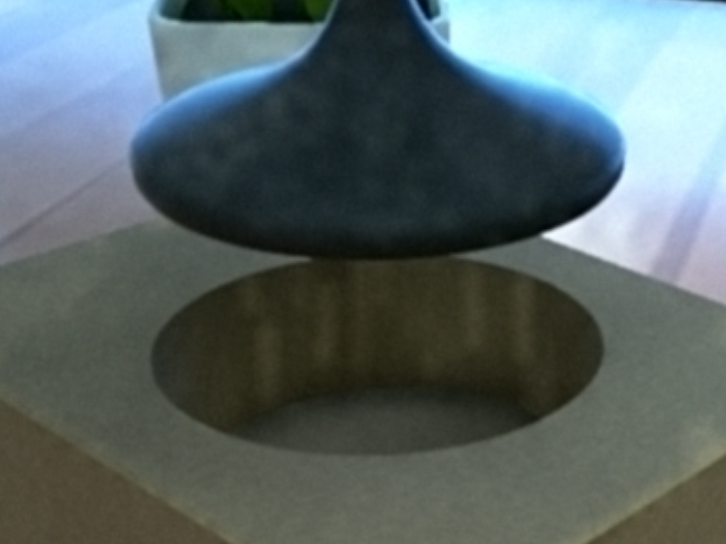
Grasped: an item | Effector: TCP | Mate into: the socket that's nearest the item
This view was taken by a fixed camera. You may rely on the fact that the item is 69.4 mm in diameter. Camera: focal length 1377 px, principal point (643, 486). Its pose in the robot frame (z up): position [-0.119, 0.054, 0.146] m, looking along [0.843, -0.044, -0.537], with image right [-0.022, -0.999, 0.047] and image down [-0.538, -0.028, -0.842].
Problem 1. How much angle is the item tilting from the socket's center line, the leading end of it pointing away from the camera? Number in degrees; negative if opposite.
1.0
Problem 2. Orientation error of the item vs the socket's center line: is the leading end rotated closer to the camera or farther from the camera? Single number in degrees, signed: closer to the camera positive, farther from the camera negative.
-1.0
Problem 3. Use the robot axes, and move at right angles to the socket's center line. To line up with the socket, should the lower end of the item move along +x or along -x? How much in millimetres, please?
+x, 4 mm
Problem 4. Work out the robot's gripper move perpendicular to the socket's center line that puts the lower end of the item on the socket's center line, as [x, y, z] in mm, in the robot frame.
[4.1, 2.6, 0.0]
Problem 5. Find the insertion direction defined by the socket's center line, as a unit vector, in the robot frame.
[0.00, 0.00, -1.00]
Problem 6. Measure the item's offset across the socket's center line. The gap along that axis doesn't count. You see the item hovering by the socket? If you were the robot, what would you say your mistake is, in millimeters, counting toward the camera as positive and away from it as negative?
+4 mm
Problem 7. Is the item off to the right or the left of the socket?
It's off to the right.
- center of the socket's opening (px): (382, 340)
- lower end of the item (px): (385, 162)
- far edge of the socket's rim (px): (378, 253)
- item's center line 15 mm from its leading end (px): (378, 58)
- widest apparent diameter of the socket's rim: 453 px
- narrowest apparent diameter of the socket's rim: 202 px
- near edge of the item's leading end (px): (392, 263)
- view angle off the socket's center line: 63.5°
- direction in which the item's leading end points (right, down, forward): [-0.04, 0.83, 0.55]
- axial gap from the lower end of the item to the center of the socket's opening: 31 mm
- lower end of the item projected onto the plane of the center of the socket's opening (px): (395, 353)
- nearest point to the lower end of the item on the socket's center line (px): (371, 152)
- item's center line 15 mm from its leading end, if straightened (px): (379, 58)
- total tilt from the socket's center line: 1.2°
